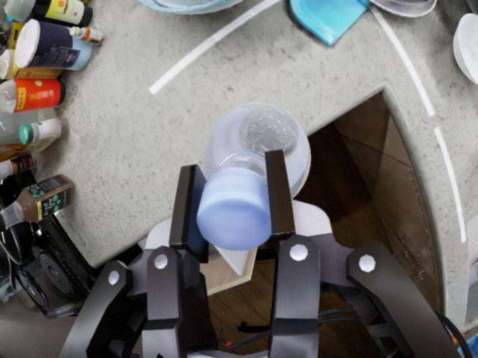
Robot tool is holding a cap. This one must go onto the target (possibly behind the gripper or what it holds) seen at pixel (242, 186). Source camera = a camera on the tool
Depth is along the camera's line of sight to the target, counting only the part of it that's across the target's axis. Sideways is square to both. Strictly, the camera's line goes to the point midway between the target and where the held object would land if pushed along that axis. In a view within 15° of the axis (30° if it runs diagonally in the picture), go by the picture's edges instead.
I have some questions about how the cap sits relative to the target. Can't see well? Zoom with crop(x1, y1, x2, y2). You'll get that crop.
crop(170, 130, 300, 260)
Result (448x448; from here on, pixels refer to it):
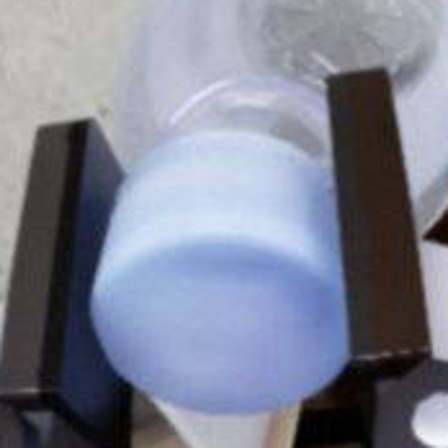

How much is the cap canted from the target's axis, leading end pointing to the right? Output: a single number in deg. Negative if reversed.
-13

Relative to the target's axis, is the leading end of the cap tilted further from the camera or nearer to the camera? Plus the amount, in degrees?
13 deg nearer

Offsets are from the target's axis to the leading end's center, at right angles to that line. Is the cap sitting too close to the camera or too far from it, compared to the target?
Too far

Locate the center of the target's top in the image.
[249, 196]

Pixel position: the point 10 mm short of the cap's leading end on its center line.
[226, 284]

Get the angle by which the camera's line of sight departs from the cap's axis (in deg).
39

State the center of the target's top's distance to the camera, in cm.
10.3 cm

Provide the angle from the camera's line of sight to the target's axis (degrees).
21

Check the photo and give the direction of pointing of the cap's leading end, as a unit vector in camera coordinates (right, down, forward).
[0.06, -0.56, 0.83]

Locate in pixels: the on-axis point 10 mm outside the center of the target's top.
[235, 223]

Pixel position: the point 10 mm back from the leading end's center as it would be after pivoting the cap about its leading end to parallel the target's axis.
[215, 262]

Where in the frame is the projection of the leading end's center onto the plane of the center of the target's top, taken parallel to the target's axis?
[240, 214]
